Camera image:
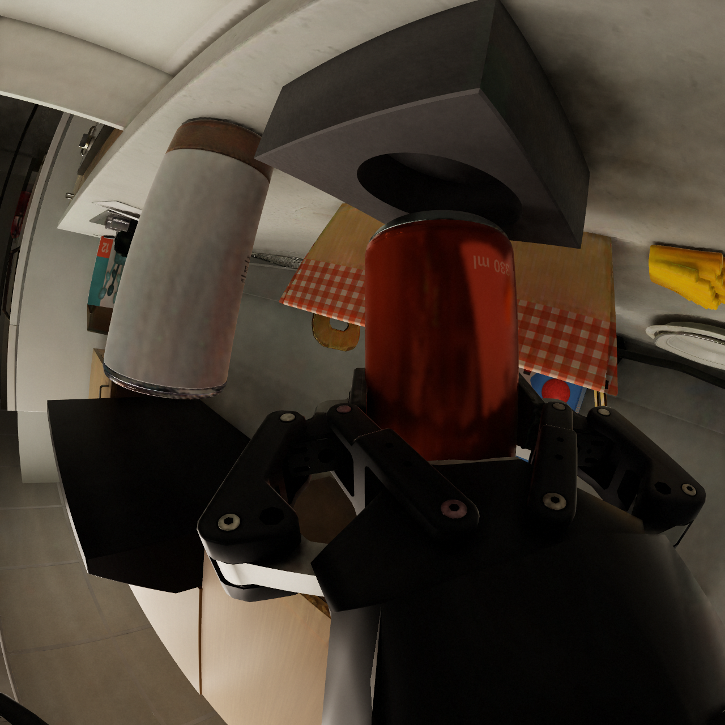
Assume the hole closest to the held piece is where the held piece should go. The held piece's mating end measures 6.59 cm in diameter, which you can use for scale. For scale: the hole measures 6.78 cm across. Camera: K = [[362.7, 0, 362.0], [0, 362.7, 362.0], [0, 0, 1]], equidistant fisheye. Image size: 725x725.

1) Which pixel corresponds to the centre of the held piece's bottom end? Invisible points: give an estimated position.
(438, 232)
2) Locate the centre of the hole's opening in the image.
(438, 195)
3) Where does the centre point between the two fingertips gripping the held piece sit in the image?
(433, 381)
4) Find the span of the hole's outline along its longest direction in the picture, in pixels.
170
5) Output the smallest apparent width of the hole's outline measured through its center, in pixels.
64
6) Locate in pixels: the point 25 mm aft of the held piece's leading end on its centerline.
(440, 286)
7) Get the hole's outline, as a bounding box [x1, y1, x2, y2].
[356, 152, 522, 228]
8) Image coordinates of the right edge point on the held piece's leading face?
(496, 234)
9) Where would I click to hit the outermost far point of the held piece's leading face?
(434, 251)
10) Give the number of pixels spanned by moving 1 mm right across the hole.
2.5
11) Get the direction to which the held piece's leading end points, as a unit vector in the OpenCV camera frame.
[0.00, -1.00, 0.02]
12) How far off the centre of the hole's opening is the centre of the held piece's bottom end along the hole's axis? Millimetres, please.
9 mm
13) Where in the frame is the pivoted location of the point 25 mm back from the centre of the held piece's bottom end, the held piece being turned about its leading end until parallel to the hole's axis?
(425, 285)
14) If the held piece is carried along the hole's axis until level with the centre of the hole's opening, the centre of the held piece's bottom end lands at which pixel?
(442, 214)
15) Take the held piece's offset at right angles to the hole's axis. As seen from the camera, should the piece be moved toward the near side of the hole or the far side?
near
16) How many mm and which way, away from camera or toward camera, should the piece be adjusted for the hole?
21 mm toward the camera.
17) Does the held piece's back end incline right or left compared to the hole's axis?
right
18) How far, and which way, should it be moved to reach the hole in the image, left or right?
3 mm left
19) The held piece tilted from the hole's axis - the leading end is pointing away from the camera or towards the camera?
away
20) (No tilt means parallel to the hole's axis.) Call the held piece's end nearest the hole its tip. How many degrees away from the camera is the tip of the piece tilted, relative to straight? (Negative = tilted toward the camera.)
6°
